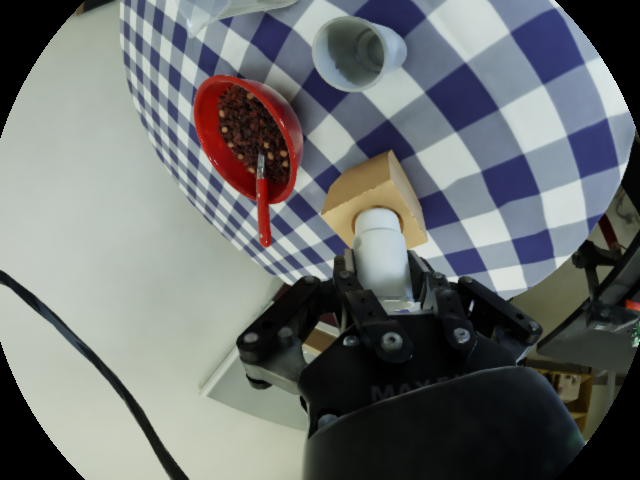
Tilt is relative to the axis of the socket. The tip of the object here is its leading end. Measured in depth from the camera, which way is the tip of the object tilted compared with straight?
Toward the camera
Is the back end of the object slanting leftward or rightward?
It slants rightward.
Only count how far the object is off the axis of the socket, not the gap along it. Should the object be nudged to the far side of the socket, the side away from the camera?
Yes
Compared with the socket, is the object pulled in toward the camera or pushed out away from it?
Pulled in
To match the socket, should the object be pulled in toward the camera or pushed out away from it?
Pushed out
